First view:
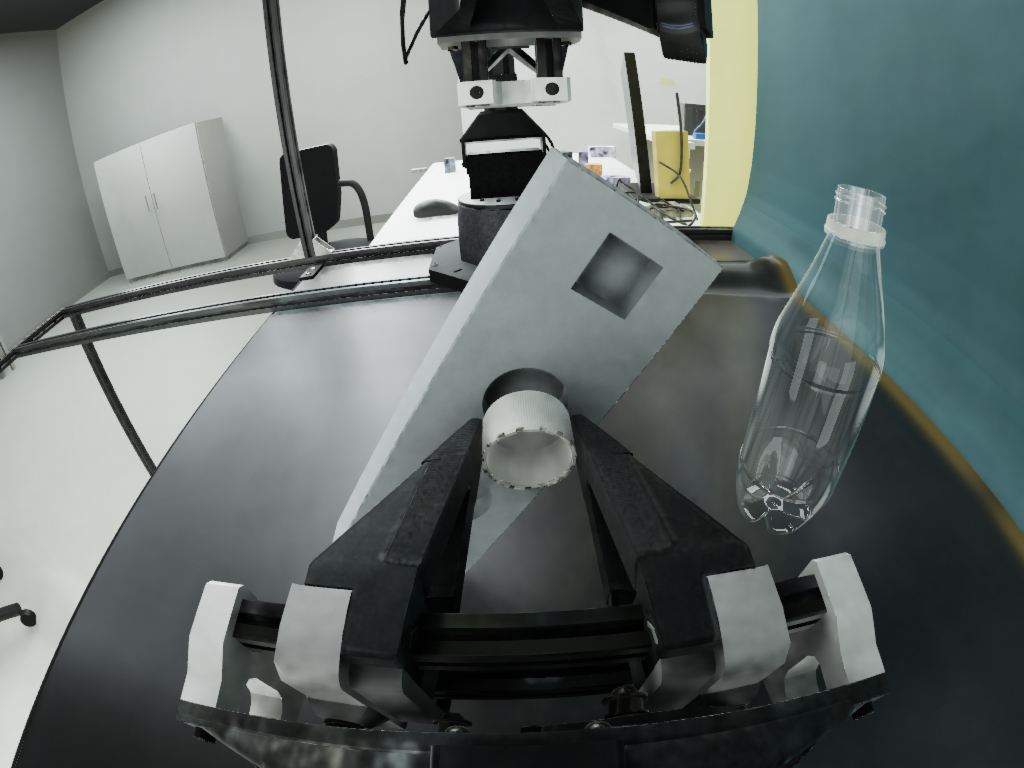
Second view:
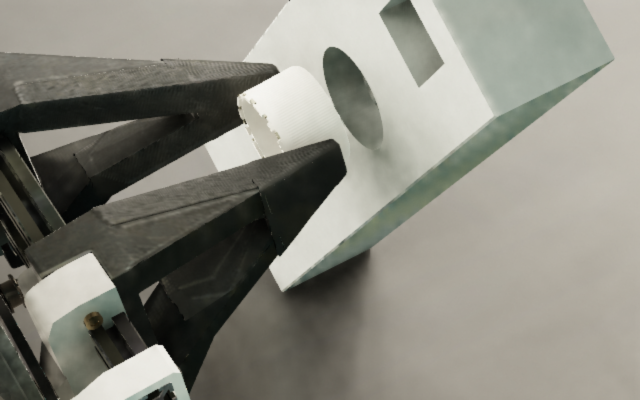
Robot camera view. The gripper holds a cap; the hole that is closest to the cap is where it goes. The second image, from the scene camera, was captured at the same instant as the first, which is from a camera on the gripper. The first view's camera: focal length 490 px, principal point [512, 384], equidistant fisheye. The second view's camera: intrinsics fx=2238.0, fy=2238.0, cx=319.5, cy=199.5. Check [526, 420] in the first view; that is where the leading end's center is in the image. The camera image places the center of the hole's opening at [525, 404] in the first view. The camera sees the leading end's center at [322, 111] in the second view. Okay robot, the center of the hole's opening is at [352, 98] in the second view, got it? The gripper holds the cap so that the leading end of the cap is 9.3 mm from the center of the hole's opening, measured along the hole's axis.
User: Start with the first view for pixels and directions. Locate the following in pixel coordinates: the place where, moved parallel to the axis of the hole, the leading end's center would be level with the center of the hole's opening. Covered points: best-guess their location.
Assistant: [524, 404]
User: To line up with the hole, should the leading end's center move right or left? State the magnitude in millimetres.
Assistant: right, 0.5 mm
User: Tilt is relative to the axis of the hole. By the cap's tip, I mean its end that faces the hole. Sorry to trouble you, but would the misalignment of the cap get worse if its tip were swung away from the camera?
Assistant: No
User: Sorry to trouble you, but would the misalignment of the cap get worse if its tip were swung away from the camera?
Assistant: No
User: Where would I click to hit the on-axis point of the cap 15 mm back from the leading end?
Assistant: [528, 453]
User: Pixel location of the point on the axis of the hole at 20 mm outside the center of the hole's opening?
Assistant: [529, 440]
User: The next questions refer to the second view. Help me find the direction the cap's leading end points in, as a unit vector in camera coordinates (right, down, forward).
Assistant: [0.84, -0.49, 0.22]
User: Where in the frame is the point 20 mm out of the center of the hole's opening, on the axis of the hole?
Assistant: [290, 128]
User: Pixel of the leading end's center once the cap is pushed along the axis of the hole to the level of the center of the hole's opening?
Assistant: [351, 97]
